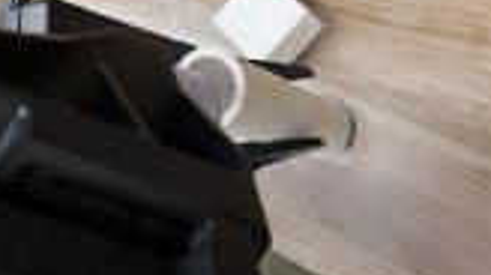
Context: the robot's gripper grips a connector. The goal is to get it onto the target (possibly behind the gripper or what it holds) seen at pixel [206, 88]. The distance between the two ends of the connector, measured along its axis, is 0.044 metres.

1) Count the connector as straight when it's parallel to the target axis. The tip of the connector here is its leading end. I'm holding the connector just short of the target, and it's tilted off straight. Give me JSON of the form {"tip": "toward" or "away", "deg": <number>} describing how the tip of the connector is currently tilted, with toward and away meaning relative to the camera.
{"tip": "toward", "deg": 26}
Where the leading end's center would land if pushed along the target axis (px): (201, 129)
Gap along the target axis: 10.3 mm
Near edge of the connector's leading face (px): (221, 138)
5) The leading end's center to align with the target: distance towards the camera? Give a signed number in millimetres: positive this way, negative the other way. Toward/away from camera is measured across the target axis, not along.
-1.3
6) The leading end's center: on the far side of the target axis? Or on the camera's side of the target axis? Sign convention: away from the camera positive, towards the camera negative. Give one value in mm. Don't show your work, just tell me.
-1.3
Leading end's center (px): (187, 126)
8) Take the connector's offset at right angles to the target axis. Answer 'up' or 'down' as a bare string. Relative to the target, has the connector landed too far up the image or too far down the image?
down
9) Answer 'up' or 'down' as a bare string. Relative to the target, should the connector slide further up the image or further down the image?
up
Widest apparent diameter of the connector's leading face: 115 px
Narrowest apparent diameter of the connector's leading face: 67 px
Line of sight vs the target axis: 25 degrees
